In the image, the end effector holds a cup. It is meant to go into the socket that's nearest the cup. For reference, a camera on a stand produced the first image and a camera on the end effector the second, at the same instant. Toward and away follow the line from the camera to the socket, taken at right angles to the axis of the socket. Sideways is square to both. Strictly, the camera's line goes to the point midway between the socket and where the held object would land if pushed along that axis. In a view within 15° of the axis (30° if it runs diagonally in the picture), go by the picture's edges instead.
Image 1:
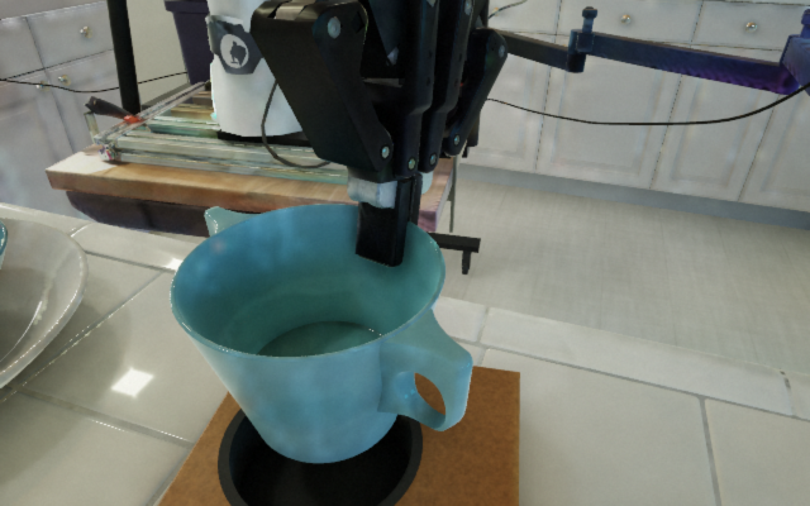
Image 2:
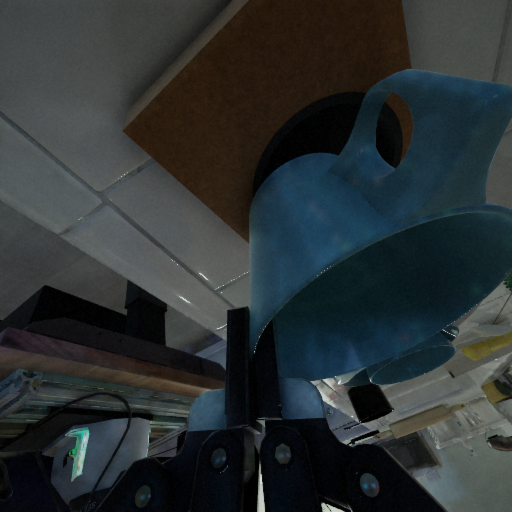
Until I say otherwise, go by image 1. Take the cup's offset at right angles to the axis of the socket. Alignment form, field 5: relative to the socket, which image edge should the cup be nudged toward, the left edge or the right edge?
Left edge

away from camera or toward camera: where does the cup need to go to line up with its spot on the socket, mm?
toward camera, 17.2 mm

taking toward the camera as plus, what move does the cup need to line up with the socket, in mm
+17.2 mm

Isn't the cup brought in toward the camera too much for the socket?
No
